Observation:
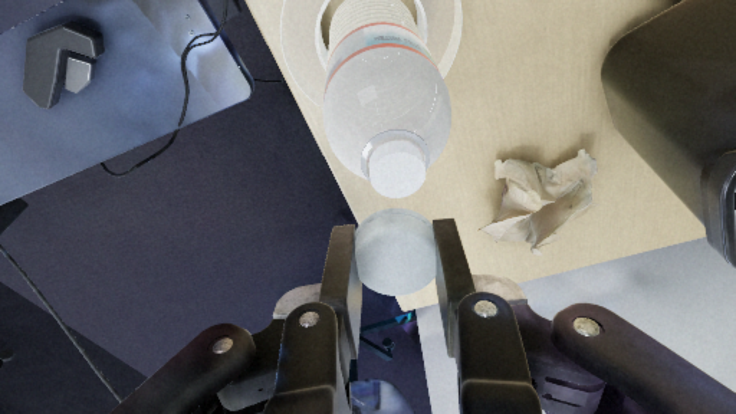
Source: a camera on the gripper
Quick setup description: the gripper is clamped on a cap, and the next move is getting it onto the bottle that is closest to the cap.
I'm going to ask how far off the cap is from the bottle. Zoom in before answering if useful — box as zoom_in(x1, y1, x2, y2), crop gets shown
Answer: zoom_in(300, 90, 520, 310)
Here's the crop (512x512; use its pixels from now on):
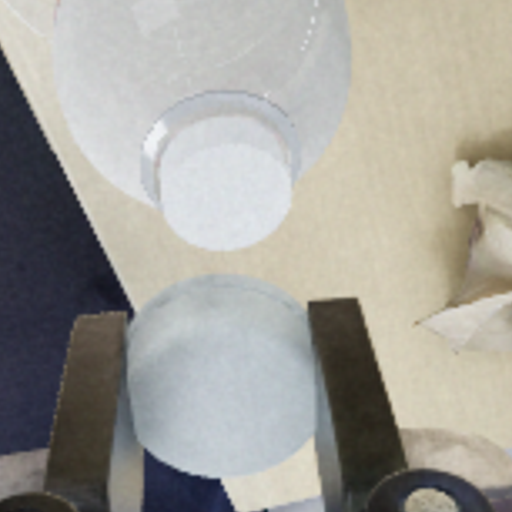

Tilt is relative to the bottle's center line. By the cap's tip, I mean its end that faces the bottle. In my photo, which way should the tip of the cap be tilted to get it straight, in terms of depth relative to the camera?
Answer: Toward the camera

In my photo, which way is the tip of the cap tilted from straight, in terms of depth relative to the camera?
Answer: Away from the camera

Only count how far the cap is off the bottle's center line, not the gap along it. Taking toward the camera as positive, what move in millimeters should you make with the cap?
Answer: 2 mm

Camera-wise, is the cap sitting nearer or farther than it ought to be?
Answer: farther
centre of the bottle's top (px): [227, 200]
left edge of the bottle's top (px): [162, 211]
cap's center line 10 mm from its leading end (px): [223, 400]
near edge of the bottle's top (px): [218, 145]

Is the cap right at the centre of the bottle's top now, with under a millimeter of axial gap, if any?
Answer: no
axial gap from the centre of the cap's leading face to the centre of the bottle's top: 34 mm
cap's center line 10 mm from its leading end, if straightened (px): [229, 408]
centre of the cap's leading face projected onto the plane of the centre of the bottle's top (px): [201, 214]
